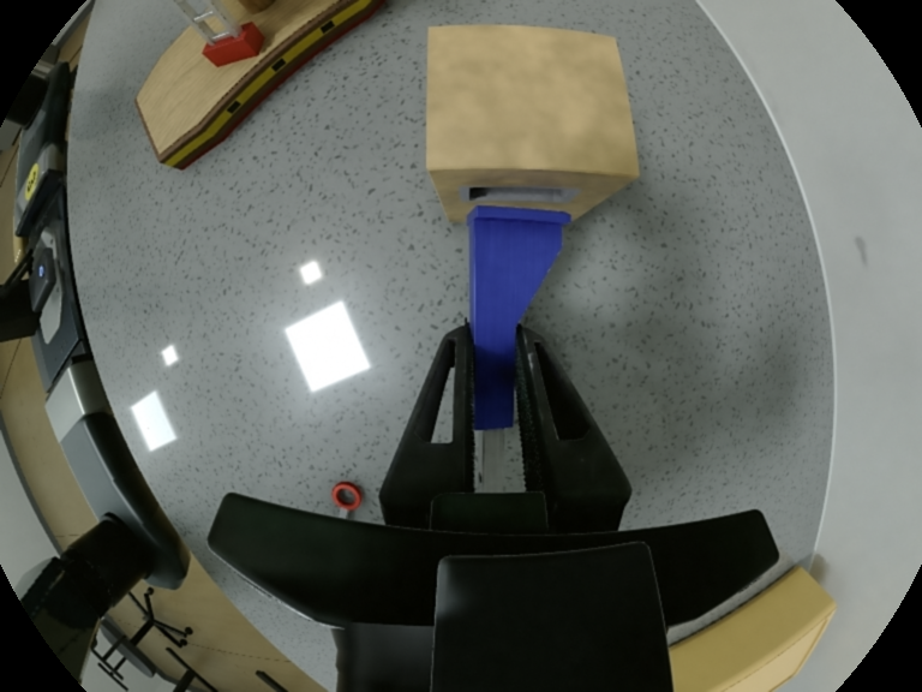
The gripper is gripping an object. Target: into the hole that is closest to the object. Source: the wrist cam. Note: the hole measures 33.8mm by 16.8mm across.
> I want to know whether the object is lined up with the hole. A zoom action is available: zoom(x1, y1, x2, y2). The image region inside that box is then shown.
zoom(250, 130, 730, 610)
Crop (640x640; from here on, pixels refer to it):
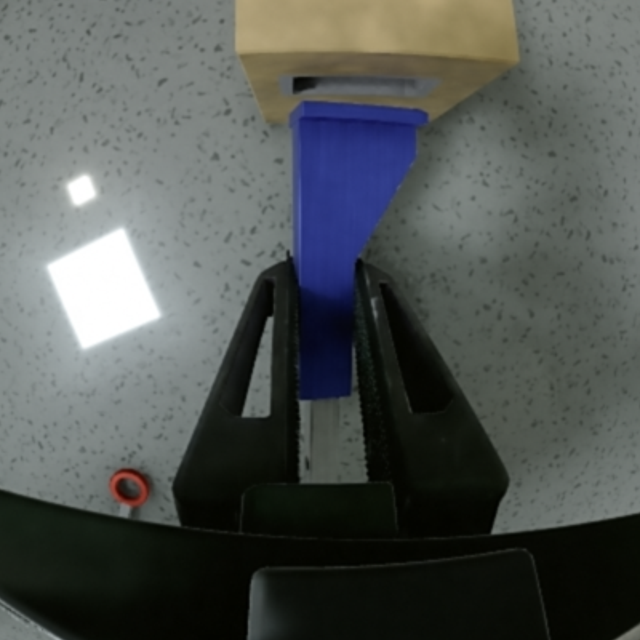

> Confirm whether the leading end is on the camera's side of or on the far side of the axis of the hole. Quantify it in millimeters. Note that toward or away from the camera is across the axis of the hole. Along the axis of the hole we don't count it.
camera's side, 0.2 mm

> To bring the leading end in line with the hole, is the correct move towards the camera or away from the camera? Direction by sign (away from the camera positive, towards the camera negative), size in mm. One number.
0.2

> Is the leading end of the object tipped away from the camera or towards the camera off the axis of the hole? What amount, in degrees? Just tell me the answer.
towards, 0.3°

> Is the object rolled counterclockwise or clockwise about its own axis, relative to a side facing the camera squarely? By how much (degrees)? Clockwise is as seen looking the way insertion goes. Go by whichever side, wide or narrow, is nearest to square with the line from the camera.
clockwise, 19.5°

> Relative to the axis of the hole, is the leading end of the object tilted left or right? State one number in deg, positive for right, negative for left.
0.5

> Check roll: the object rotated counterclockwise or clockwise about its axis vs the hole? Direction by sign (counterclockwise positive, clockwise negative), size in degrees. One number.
-12.4

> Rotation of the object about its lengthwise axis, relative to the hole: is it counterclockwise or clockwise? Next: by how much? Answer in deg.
clockwise, 12.4°

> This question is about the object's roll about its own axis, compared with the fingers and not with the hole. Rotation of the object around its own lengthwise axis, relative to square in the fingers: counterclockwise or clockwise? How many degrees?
clockwise, 11.7°
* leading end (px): x=358, y=110
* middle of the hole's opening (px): x=358, y=86
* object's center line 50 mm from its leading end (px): x=358, y=304
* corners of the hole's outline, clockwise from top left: x=291, y=77, x=430, y=80, x=414, y=96, x=292, y=94
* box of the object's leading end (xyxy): [288, 100, 430, 120]
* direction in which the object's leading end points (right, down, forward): [-0.01, -0.99, -0.16]
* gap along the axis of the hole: 6.7 mm
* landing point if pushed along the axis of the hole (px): x=357, y=86
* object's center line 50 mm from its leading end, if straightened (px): x=360, y=304
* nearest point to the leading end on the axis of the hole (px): x=359, y=110
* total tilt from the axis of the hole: 0.6°
